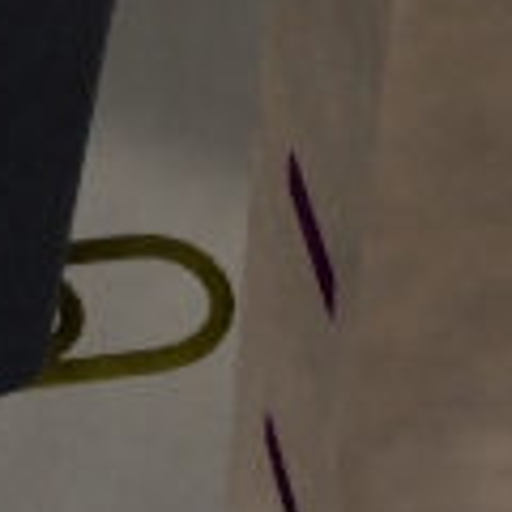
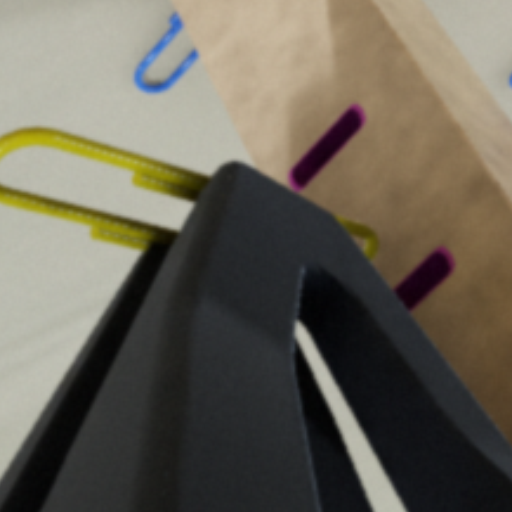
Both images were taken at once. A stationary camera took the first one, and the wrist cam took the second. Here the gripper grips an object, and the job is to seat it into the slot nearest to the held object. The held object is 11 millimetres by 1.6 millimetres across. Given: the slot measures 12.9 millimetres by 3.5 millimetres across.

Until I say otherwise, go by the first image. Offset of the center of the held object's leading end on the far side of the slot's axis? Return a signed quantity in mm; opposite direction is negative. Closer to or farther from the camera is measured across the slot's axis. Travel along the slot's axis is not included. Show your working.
The first image: leading end at (232, 291), slot at (310, 231)
The second image: leading end at (364, 264), slot at (408, 294)
Let g be the gap along the axis, d the offset away from the first image's camera, and s the offset downward in the first image
s ≈ 3.2 mm
In the first image it looks 5.3 mm out along the axis: 0.98 g + 0.21 d = 5.3
In the second image it looks -1.9 mm across the axis (down is positive): -0.99 d + 0.13 s = -1.9
Solving: g = 4.9 mm, d = 2.3 mm
So: 2.3
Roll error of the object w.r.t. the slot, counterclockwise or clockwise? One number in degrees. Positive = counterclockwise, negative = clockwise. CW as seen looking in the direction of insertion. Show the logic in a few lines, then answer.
Across its leading end, its midline runs from (220, 248) to (244, 336)
Matched to the slot, that would run from (220, 251) to (245, 333)
So it's rolled about 4° clockwise
So: -4
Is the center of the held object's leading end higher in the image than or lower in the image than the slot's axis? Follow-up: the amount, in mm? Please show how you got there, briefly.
Leading end at (232, 291), slot at (310, 231)
Gap along the axis ≈ 4.9 mm
Pushed straight in, it lands at (308, 283)
Its miss has a component of 51.5 px down in the image
Scale that way ≈ 16.03 px/mm
Offset = 51.5 / 16.03 = 3.2 mm
So: 3.2 mm lower
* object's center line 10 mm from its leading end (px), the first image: (73, 310)
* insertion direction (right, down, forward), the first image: [0.97, -0.08, 0.24]
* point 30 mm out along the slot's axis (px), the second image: (220, 241)
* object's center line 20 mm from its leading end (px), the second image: (238, 231)
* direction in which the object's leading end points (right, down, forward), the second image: [0.67, 0.18, 0.72]
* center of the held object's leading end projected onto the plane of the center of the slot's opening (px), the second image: (390, 272)
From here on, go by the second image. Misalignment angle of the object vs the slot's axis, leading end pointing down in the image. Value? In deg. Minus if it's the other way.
-1
